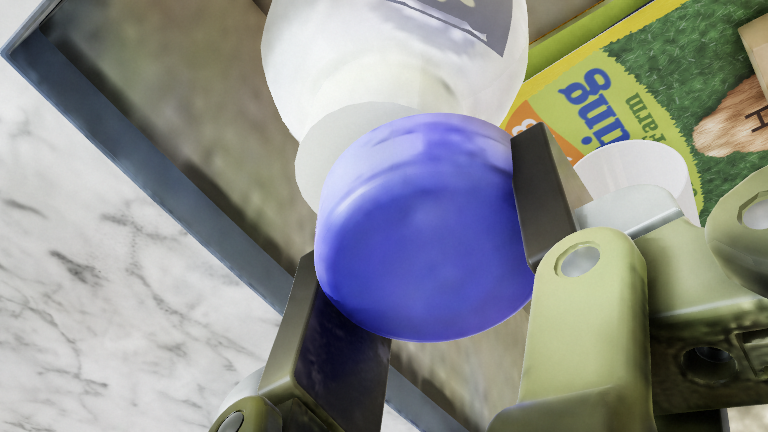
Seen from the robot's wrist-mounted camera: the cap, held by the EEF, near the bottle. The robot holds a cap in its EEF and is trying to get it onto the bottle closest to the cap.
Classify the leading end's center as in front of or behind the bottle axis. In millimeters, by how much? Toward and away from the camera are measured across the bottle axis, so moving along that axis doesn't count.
in front, 8.0 mm
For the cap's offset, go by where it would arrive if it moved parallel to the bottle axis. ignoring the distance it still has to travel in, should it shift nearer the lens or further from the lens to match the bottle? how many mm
further from the lens, 8.0 mm
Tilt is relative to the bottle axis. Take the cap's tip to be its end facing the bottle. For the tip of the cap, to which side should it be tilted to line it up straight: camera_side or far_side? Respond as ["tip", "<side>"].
["tip", "camera_side"]
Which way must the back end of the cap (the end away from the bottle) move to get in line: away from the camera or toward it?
Away from the camera
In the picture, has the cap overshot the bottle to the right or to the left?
It has overshot to the right.
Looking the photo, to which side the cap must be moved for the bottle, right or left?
Left
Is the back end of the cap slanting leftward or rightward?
It slants rightward.
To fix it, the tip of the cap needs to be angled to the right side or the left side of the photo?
It needs to be angled to the right side.
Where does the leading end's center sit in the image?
(428, 206)
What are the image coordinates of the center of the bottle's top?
(380, 175)
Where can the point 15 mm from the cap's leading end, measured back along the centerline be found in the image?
(435, 261)
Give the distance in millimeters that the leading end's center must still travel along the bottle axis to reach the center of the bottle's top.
18.2 mm
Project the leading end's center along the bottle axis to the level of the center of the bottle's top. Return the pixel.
(430, 147)
